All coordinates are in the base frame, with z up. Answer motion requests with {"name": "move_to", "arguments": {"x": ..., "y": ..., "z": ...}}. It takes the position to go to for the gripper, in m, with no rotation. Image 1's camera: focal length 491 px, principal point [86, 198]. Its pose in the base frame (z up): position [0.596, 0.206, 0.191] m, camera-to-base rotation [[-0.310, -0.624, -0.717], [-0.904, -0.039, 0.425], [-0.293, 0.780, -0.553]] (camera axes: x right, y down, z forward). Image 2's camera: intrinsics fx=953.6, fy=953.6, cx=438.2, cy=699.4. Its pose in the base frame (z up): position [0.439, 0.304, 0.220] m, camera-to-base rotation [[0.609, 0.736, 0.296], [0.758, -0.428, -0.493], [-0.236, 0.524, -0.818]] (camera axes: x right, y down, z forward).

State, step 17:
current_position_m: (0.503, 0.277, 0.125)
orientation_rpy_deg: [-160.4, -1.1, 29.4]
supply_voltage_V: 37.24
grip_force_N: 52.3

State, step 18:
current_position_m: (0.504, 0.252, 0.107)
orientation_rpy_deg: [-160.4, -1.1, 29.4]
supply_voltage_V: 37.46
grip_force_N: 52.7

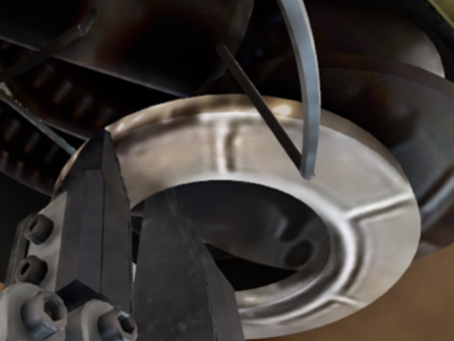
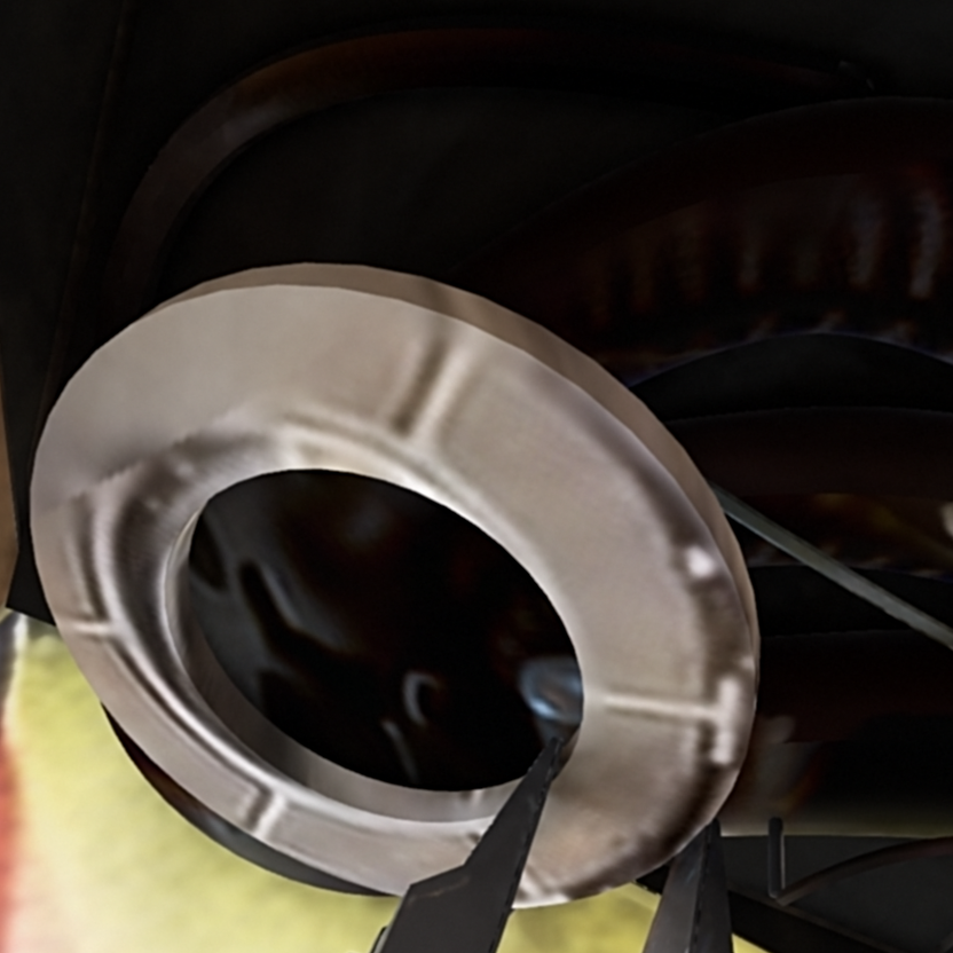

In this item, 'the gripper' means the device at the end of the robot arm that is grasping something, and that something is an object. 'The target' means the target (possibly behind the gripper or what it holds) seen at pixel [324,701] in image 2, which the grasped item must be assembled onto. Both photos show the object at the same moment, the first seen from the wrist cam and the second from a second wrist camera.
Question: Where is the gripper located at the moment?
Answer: (0.504, 0.252, 0.107)
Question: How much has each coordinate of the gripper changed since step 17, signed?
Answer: (0.001, -0.025, -0.018)
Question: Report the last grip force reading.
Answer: 52.7 N
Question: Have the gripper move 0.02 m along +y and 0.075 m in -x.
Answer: {"name": "move_to", "arguments": {"x": 0.429, "y": 0.272, "z": 0.107}}
